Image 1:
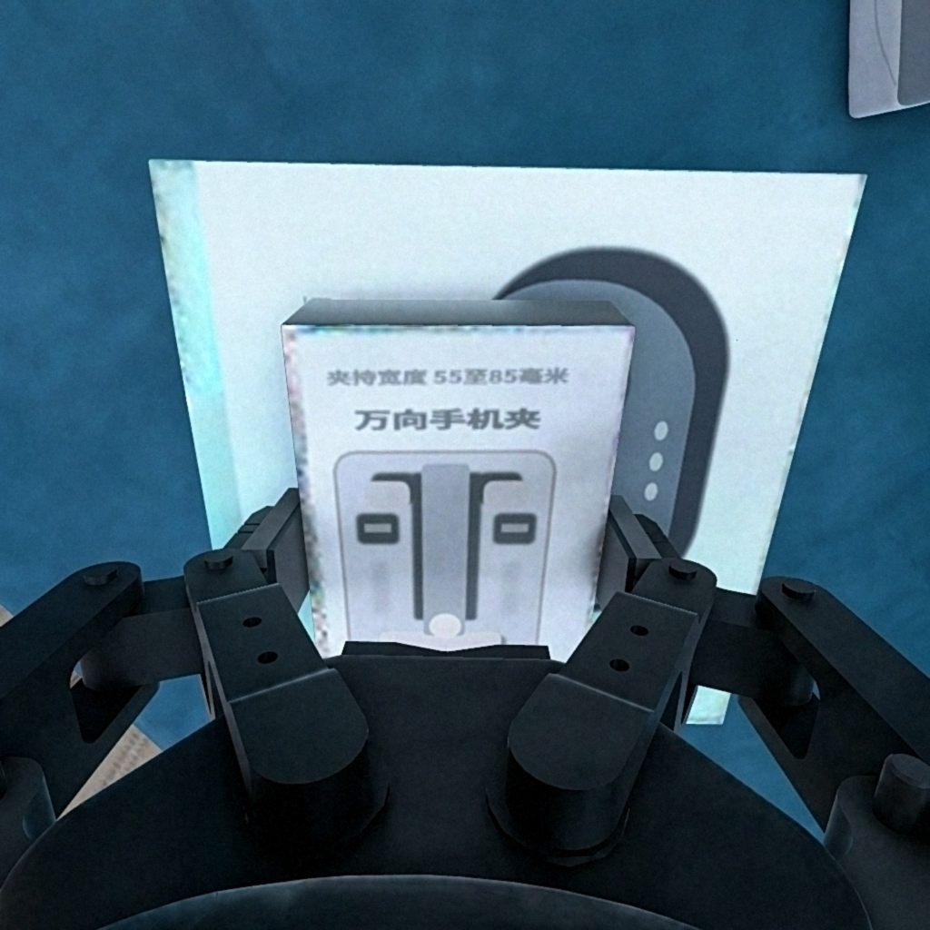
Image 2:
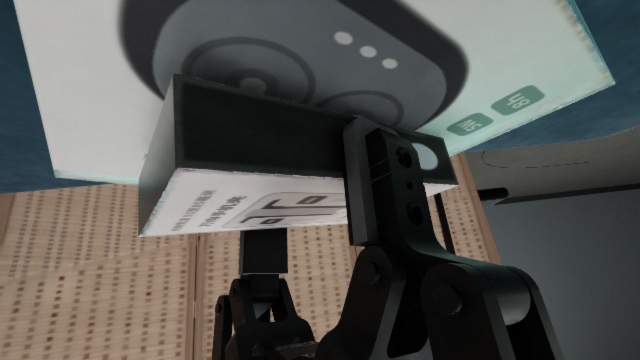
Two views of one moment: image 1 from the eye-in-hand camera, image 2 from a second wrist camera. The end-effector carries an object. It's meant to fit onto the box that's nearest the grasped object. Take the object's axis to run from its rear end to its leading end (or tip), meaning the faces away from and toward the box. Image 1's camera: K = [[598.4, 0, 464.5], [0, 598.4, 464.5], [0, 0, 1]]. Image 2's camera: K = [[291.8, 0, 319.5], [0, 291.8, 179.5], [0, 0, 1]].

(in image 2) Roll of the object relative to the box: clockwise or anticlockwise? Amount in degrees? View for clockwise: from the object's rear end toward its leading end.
0°
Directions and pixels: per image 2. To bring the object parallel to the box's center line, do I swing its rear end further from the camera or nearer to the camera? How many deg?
2° nearer
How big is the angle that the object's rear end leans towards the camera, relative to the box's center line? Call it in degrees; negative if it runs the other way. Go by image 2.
-2
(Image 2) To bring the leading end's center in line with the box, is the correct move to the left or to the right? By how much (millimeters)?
5.1 mm right
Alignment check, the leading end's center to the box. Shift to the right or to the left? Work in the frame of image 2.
right
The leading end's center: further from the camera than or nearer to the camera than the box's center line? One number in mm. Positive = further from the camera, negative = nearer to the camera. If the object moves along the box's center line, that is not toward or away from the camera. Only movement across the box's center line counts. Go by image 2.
9.1
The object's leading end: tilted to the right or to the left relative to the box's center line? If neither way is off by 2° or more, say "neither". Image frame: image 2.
left
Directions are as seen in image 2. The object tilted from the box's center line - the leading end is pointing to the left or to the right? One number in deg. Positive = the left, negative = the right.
4
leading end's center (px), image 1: (453, 507)
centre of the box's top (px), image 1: (491, 495)
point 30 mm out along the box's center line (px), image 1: (495, 552)
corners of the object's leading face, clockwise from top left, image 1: (299, 294), (611, 300), (565, 662), (339, 657)
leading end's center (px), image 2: (300, 157)
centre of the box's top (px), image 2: (310, 134)
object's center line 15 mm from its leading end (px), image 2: (305, 191)
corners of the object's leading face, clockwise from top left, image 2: (173, 71), (445, 137), (343, 187), (135, 180)
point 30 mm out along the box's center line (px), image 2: (318, 206)
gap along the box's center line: 5.6 mm
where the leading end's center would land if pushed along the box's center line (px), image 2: (299, 146)
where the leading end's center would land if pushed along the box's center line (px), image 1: (454, 498)
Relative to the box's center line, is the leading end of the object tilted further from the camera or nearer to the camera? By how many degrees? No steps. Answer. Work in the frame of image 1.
5° nearer
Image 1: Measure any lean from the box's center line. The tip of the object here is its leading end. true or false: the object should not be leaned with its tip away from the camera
false
